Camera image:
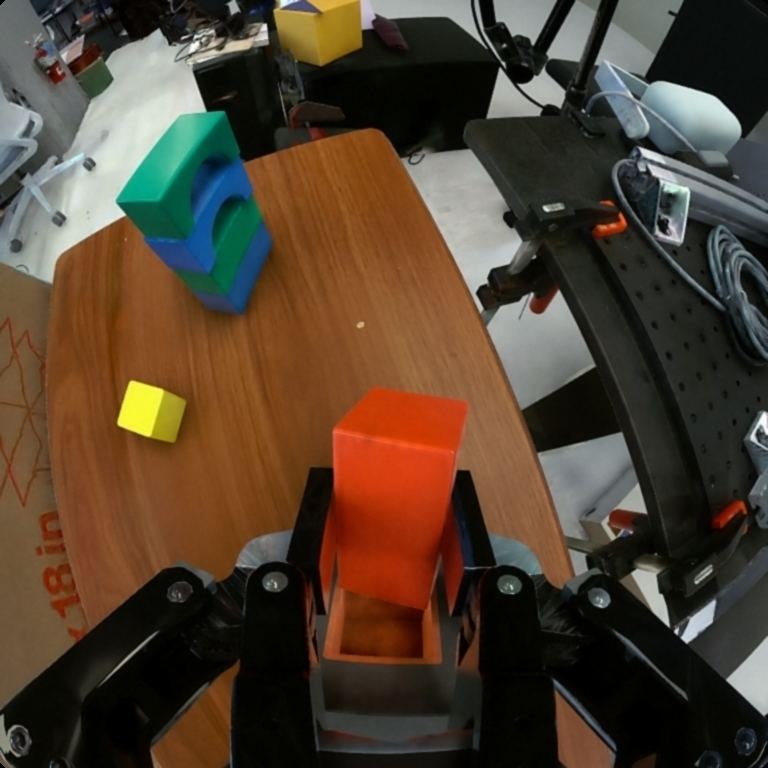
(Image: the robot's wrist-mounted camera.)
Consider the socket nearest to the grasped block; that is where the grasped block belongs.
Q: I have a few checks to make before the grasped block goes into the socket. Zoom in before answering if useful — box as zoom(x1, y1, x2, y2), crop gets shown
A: zoom(130, 310, 580, 760)
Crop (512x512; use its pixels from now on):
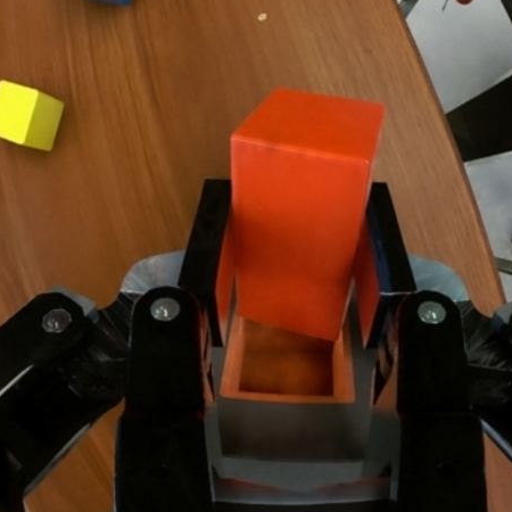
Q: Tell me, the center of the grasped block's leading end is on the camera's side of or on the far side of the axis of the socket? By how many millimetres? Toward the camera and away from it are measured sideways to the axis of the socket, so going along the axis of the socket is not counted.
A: 14.0 mm to the far side
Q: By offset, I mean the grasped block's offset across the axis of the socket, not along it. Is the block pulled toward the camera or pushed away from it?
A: pushed
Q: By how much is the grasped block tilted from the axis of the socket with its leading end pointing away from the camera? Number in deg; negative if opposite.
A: 1.3
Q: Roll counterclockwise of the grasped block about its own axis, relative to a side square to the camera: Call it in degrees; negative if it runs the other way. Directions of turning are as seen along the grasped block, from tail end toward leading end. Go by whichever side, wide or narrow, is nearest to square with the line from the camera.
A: -12.5
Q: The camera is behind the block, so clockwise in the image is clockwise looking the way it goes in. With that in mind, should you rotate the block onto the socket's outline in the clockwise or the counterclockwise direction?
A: Rotate it in the counterclockwise direction.
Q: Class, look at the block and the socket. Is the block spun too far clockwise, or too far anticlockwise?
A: clockwise
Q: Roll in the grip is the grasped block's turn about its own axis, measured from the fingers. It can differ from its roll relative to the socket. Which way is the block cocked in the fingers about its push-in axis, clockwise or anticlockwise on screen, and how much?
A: clockwise, 17.5°
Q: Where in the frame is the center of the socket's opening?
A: (289, 350)
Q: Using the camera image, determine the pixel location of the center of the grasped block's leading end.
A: (300, 294)
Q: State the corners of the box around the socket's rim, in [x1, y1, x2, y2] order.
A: [228, 307, 346, 396]
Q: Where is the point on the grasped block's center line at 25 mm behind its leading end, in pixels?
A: (306, 235)
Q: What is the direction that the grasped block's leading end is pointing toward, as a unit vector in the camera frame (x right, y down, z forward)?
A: [-0.04, 0.93, 0.36]
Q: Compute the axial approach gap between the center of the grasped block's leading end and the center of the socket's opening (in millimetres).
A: 10.4
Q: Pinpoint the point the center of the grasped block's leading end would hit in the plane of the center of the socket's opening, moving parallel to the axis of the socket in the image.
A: (298, 315)
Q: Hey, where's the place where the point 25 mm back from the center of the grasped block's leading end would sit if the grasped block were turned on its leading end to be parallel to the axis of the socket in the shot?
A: (306, 233)
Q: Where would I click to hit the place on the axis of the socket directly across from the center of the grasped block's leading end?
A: (291, 330)
